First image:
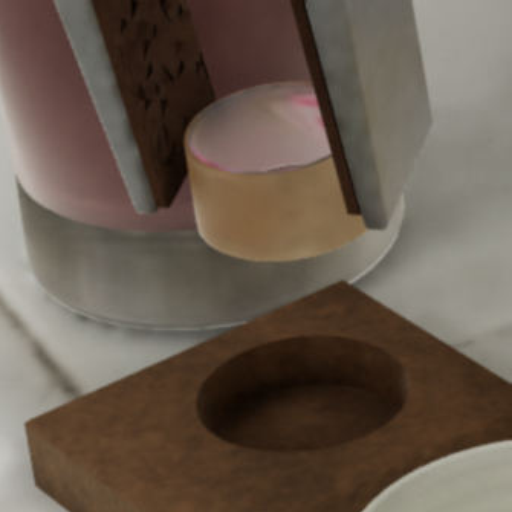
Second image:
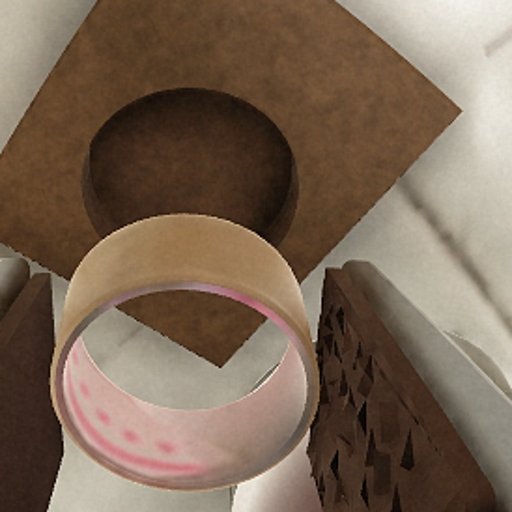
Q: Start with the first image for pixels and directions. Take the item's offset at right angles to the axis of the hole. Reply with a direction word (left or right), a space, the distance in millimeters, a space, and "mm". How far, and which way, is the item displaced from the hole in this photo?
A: right 2 mm
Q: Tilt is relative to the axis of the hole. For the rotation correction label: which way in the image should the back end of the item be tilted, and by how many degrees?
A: Right, 2.0°
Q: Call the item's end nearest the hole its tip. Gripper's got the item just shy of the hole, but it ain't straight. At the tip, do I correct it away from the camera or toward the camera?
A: Toward
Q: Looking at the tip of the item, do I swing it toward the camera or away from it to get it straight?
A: Toward
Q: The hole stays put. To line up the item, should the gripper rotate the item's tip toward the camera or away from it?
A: Rotate the tip 2.9° toward the camera.
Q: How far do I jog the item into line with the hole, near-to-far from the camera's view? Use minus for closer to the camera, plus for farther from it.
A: -4 mm
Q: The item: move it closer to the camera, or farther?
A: Closer
